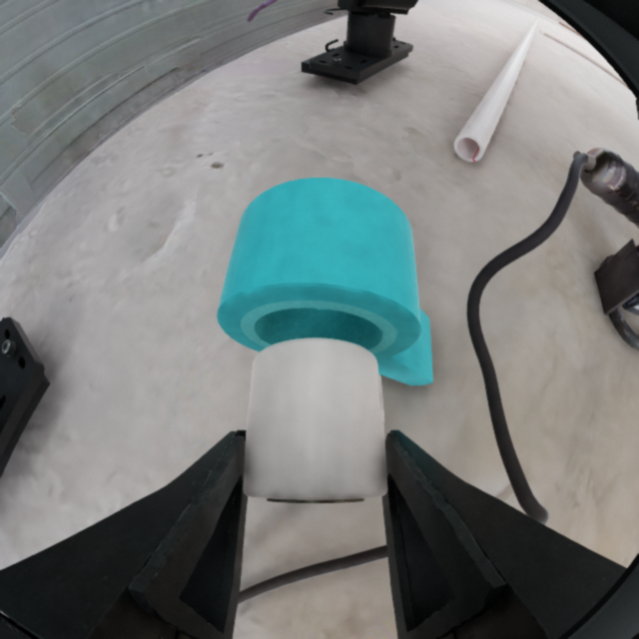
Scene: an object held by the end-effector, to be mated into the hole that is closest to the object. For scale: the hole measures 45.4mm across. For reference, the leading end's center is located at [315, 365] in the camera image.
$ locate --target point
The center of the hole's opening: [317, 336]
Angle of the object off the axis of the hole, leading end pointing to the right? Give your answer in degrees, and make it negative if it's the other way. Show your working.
Leading end at [315, 365]
30 mm back along its center line: [315, 455]
If it were straight, that would be at [308, 456]
The difference has a component of 6.9 px to the right
At about 3.26 px/mm, that's 6.9 / 3.26 = 2.1 mm
Its rear end leans asin(2.1 / 30) = 4° that way, so its leading end points to the left
=> -4
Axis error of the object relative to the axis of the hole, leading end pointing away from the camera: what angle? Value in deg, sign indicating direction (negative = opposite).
+8
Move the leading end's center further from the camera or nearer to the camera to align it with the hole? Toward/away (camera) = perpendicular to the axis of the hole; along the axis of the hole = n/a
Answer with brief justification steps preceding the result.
Leading end at [315, 365], hole at [317, 336]
Gap along the axis ≈ 11.6 mm
Pushed straight in, it lands at [317, 333]
Its miss has a component of 2.6 px nearer to the camera
Scale that way ≈ 1.02 px/mm
Offset = 2.6 / 1.02 = 2.5 mm
=> Further
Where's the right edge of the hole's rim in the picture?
[381, 341]
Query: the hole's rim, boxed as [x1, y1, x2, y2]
[254, 308, 383, 355]
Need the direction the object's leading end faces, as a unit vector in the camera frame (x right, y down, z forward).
[0.00, -0.85, 0.53]
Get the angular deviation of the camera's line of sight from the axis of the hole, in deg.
69
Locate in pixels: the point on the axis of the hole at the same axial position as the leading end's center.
[315, 367]
